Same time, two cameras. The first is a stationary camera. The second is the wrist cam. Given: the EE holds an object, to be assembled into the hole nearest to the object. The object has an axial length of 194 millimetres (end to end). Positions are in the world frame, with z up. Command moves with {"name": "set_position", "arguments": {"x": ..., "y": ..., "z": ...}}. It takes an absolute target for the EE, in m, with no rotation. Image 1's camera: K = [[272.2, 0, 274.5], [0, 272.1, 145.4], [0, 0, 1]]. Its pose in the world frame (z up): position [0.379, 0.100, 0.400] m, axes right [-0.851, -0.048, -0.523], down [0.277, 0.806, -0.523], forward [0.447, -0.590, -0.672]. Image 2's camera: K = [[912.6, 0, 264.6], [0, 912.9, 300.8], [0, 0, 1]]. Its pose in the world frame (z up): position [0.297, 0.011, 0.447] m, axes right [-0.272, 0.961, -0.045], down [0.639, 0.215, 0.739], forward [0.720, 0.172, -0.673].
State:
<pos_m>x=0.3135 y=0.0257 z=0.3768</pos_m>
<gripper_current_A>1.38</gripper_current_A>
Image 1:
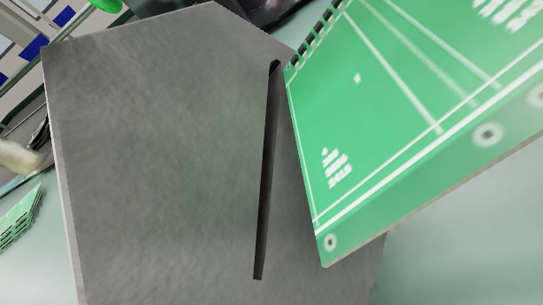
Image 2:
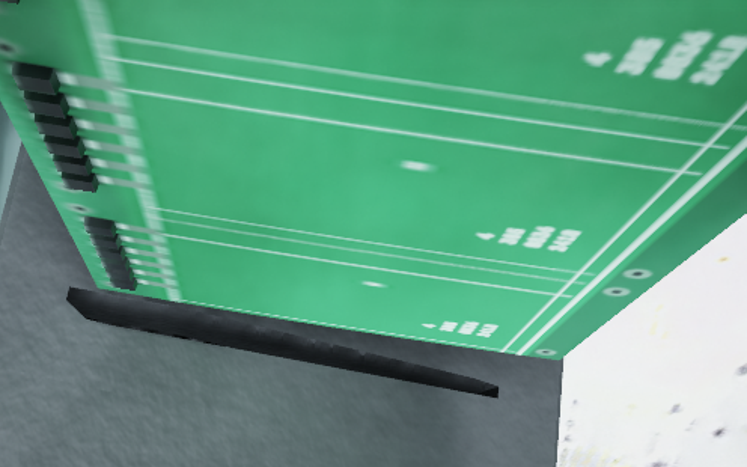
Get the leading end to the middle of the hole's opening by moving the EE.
{"name": "set_position", "arguments": {"x": 0.3244, "y": 0.0232, "z": 0.3741}}

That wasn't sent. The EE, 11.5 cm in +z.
{"name": "set_position", "arguments": {"x": 0.3135, "y": 0.0257, "z": 0.4918}}
